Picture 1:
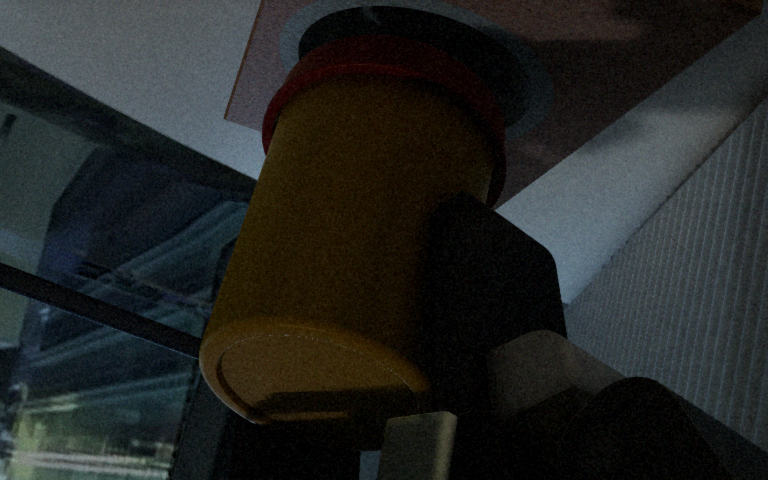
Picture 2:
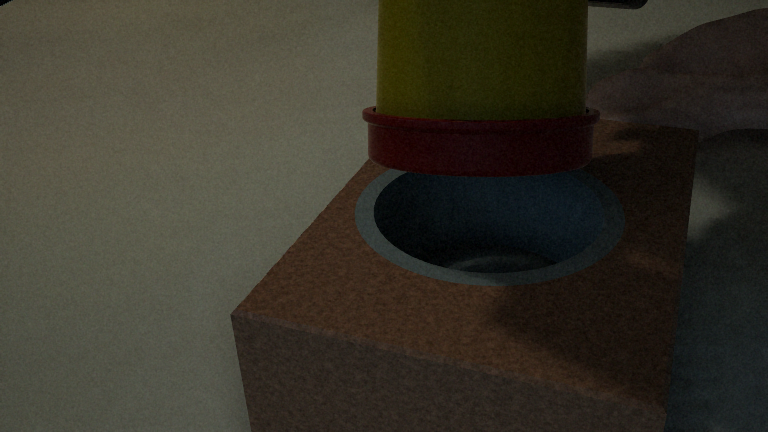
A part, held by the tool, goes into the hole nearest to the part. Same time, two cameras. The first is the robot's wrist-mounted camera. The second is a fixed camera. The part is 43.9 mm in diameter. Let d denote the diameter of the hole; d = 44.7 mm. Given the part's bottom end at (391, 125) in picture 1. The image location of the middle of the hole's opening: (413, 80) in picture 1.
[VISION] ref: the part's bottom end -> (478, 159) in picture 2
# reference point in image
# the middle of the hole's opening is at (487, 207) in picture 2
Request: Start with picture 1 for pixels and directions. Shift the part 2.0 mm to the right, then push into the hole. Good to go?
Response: Not yet. Tilt the part's back end 18 degrees further from the camera, pivoting on its leading end. Then make that move, and push it straight in.
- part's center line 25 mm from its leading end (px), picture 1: (363, 227)
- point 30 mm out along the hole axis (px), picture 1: (378, 225)
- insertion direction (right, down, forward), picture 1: [0.22, -0.91, 0.34]
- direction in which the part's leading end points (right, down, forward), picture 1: [0.19, -0.76, 0.62]
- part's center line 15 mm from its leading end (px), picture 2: (479, 79)
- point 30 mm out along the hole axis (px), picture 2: (491, 61)
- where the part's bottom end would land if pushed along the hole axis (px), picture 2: (476, 206)
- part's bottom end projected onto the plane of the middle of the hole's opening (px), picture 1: (403, 76)
